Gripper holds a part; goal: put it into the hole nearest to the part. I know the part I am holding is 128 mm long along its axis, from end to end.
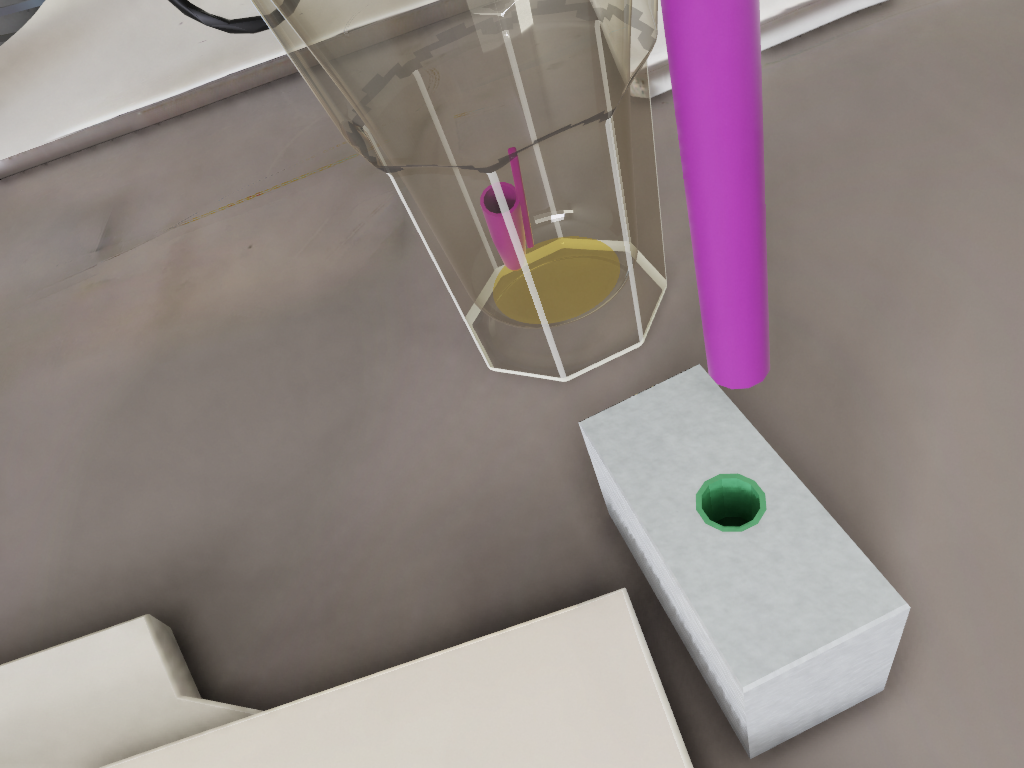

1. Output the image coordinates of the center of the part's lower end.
[738, 366]

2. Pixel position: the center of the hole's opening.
[730, 501]

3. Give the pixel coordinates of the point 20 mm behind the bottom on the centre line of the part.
[730, 259]

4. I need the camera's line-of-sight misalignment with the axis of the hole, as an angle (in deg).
31.2

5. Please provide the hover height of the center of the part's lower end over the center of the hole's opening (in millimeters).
30.4

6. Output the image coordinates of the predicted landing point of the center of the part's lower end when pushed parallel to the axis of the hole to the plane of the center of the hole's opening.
[745, 482]

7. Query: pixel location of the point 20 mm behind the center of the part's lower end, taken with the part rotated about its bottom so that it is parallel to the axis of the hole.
[732, 257]

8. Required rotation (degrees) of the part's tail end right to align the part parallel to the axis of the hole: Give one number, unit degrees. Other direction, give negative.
0.7

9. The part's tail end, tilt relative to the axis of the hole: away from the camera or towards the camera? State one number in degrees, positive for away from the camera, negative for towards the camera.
-1.1

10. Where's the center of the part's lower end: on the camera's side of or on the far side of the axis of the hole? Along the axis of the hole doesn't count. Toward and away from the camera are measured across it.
Far side

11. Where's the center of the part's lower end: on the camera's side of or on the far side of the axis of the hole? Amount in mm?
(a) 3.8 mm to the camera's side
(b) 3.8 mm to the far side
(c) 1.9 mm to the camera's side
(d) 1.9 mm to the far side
b

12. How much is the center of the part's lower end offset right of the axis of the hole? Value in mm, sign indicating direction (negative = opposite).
2.7
